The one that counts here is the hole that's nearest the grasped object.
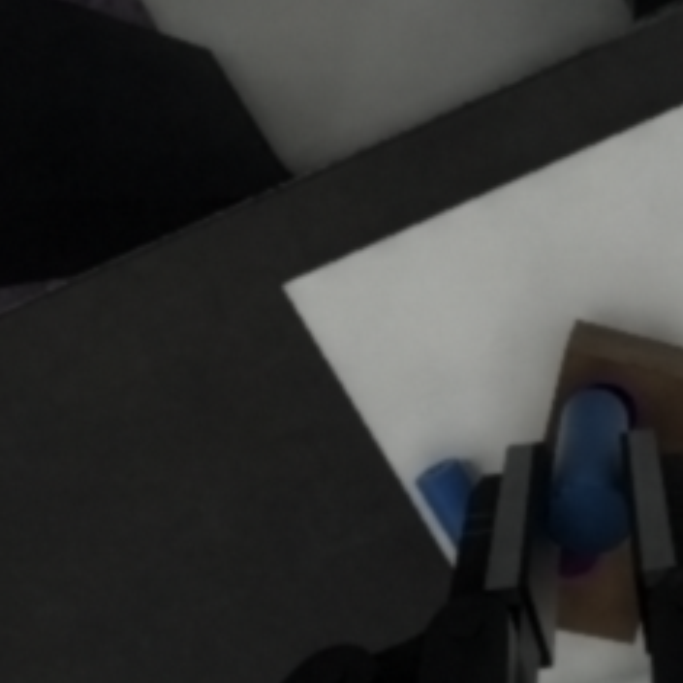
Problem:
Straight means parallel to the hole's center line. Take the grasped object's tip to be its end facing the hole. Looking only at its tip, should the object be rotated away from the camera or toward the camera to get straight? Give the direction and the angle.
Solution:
Away from the camera, 5°
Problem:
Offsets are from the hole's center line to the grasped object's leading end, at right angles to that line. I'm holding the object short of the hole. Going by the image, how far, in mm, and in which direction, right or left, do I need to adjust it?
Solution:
2.4 mm, right
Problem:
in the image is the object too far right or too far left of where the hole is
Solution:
too far left
